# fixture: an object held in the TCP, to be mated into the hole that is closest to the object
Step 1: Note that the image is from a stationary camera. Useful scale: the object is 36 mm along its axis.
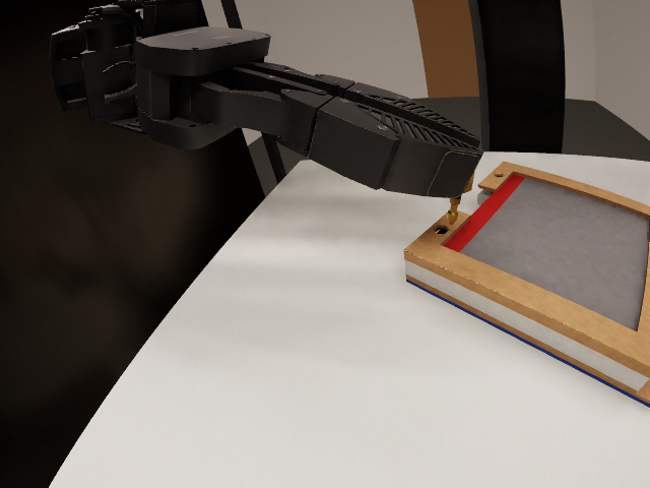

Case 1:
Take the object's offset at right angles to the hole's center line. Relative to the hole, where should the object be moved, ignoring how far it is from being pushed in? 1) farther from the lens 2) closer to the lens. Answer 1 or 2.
1
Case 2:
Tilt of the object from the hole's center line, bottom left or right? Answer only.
left
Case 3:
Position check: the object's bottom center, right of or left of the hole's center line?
right
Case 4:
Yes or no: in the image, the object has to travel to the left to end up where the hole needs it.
Yes
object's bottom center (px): [450, 223]
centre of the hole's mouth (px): [441, 229]
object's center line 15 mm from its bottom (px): [455, 201]
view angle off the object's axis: 56°
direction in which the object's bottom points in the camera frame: [0.07, 0.78, 0.62]
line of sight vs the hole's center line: 55°
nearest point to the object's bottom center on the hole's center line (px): [441, 218]
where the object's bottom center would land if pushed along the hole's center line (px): [450, 235]
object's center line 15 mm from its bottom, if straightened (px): [450, 200]
